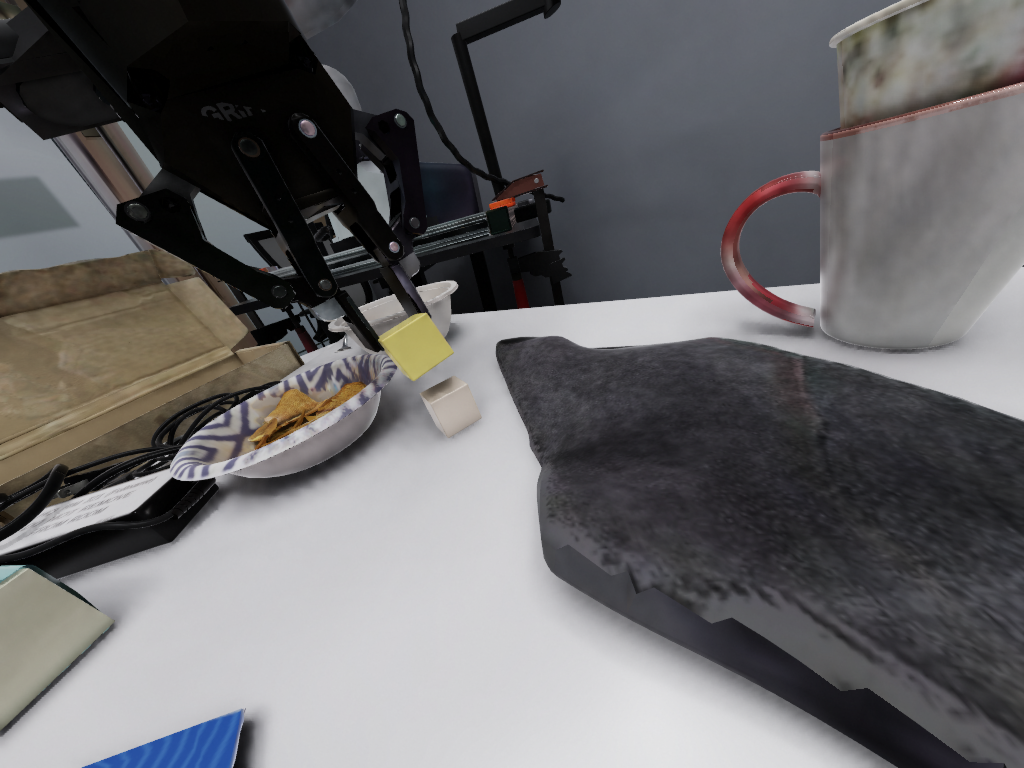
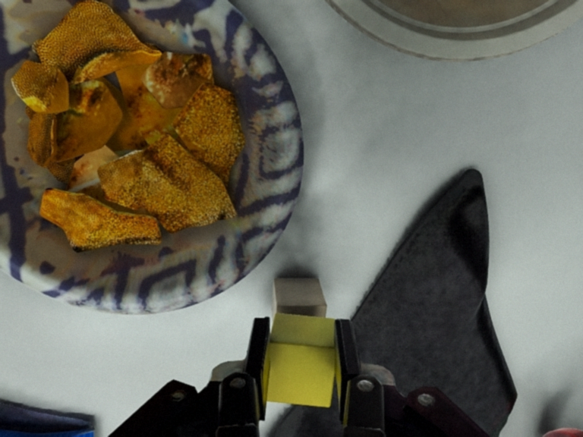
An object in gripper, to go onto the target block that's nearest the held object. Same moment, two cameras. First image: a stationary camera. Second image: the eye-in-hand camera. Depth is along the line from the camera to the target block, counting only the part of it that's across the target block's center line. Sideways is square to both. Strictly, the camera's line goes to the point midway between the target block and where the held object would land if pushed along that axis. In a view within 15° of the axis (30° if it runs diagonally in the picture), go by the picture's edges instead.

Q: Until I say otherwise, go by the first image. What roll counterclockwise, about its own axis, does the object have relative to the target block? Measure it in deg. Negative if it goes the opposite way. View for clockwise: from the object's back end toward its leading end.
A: -1
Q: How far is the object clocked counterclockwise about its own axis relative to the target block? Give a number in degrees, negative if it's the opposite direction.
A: -1
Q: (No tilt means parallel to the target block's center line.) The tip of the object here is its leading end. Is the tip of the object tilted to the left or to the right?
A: The tip is tilted to the right.
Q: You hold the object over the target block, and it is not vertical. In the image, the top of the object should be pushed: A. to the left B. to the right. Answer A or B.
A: B
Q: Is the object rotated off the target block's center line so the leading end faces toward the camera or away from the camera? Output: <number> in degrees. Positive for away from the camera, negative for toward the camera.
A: -6
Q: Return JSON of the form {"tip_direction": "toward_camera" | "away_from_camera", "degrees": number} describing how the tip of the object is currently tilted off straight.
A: {"tip_direction": "toward_camera", "degrees": 6}
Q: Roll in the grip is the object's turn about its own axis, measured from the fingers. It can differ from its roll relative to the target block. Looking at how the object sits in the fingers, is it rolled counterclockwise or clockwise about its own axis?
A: Clockwise
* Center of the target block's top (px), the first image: (442, 388)
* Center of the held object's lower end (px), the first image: (428, 364)
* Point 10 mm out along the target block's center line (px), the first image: (437, 374)
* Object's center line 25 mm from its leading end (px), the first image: (404, 330)
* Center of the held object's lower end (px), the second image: (302, 342)
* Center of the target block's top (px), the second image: (300, 322)
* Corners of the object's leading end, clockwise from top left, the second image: (274, 312), (335, 317), (329, 371), (269, 365)
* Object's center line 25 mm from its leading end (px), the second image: (302, 371)
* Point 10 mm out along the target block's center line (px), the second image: (303, 334)
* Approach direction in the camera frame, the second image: [-0.13, -0.37, 0.92]
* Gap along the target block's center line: 18.3 mm
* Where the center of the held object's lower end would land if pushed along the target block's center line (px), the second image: (297, 320)
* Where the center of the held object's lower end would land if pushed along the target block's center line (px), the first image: (439, 389)
